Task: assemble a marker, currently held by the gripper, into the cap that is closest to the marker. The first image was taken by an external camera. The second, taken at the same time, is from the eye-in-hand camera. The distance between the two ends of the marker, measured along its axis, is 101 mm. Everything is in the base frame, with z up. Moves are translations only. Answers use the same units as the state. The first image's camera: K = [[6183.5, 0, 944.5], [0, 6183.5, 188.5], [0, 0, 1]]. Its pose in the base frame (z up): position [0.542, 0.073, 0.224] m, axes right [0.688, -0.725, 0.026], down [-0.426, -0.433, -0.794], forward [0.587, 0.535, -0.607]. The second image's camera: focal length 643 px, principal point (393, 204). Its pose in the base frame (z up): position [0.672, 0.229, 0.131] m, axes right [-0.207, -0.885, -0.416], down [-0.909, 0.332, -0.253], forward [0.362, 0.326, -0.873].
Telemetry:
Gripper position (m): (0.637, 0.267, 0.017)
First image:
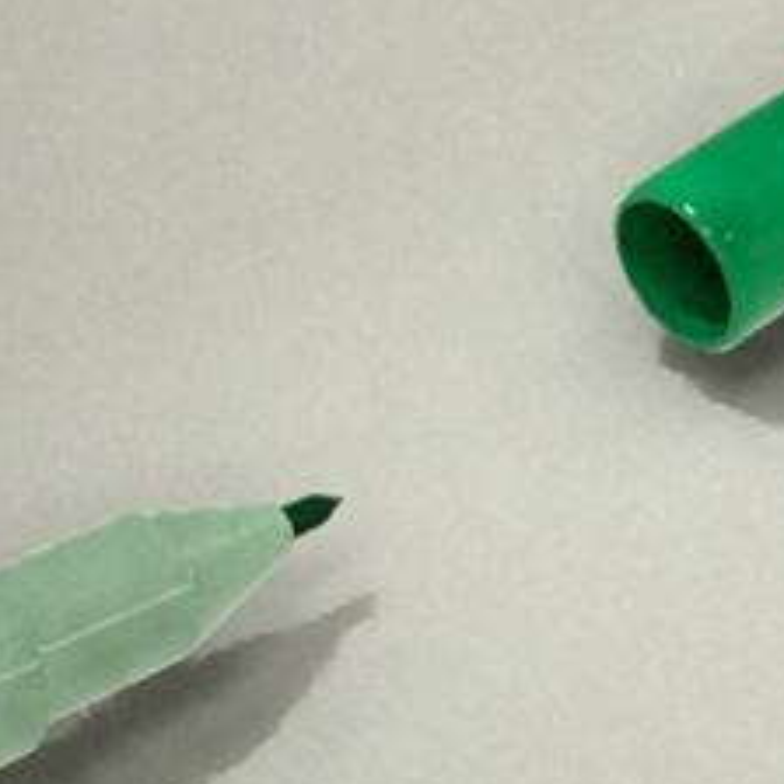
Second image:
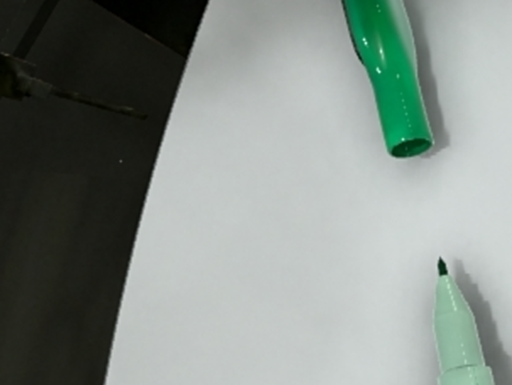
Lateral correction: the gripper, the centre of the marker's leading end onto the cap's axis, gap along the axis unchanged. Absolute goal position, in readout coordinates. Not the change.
(0.637, 0.267, 0.018)
